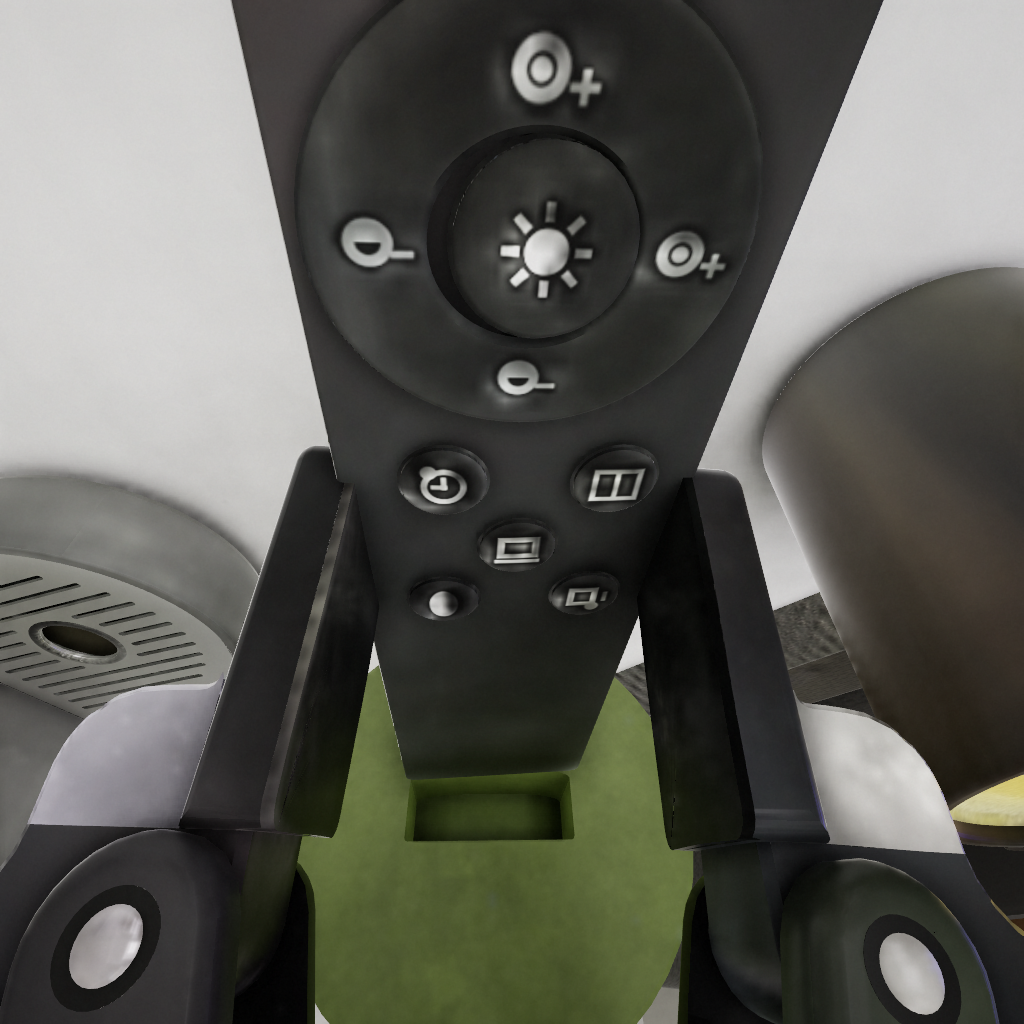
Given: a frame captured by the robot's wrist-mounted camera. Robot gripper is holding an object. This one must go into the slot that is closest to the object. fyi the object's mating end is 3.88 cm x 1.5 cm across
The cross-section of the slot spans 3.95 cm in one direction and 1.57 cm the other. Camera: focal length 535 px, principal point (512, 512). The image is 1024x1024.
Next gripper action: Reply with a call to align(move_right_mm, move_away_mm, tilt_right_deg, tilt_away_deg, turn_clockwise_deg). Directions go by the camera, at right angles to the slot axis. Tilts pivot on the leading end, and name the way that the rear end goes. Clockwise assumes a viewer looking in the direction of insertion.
align(0.8, -9.1, 0, -1, 3)
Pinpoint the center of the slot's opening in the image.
(490, 803)
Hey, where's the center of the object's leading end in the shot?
(491, 742)
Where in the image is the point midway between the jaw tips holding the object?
(516, 498)
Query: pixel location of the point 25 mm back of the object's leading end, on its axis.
(496, 692)
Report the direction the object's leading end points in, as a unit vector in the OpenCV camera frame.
[-0.06, 0.71, 0.70]
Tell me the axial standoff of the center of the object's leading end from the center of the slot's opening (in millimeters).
13.7 mm
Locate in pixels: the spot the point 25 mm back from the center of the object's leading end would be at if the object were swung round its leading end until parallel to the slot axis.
(495, 695)
